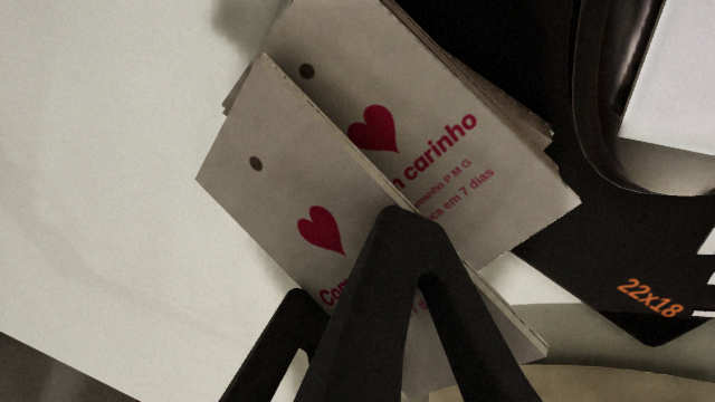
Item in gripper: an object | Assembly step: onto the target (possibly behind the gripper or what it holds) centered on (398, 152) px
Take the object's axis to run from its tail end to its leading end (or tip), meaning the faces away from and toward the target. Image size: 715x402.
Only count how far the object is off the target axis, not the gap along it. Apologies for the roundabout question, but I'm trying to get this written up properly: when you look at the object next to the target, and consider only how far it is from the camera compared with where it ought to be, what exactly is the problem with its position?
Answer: It's too far from the camera
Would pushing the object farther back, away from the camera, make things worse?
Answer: Yes
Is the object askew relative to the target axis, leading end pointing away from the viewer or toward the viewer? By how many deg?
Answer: 5.9° toward
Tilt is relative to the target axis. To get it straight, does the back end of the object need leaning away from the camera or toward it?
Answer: Toward the camera
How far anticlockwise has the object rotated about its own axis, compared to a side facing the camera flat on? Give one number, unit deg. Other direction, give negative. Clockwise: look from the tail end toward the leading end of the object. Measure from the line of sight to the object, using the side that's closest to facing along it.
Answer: -6.2
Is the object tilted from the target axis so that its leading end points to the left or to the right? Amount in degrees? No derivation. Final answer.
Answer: 17.7° right
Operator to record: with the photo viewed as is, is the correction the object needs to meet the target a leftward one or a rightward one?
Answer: Rightward
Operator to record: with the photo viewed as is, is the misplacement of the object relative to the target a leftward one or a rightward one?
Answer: Leftward
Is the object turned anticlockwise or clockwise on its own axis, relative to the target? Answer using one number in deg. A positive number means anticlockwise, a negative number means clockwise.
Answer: 2.6
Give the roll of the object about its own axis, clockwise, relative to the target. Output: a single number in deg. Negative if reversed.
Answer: -2.6
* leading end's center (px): (351, 247)
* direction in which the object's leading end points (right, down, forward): [0.49, -0.49, 0.72]
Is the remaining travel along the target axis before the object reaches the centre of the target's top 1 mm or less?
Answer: no
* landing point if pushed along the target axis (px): (365, 203)
